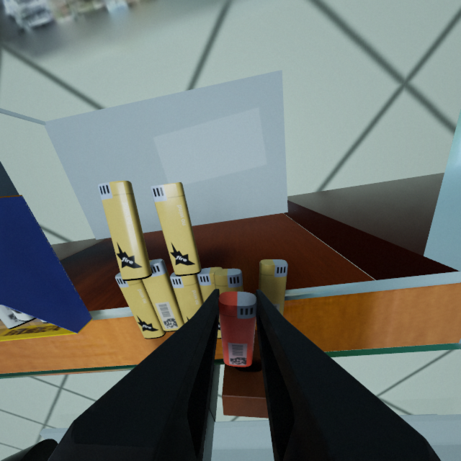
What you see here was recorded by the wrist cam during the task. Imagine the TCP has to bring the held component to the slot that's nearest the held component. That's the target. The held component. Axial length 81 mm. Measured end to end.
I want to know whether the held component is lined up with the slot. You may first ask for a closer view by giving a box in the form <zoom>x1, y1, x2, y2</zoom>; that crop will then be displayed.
<zoom>160, 260, 320, 420</zoom>
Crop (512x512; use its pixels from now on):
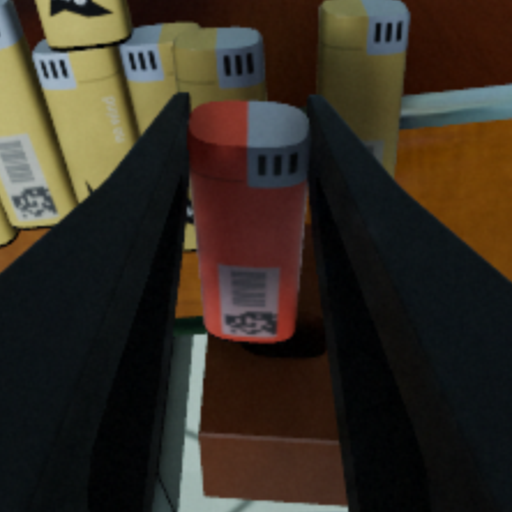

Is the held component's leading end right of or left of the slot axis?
Left

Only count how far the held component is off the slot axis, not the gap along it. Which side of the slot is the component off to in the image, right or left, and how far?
Left, 9.3 mm

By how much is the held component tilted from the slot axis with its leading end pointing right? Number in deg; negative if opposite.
-1.3

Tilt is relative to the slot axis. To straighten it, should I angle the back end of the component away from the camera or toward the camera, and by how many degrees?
Away from the camera, 10.2 degrees

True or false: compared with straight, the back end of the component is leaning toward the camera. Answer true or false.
true

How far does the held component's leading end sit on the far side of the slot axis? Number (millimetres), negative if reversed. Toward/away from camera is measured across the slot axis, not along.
-3.0

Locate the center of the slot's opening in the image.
(283, 332)

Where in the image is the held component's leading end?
(249, 319)

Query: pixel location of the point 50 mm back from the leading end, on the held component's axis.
(248, 213)

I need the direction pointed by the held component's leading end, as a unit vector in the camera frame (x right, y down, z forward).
[0.03, 0.88, 0.48]

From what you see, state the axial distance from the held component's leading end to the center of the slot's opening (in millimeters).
10.0 mm

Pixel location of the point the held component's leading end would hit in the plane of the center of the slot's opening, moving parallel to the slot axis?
(250, 343)

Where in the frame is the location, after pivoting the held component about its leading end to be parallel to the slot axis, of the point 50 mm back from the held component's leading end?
(244, 177)
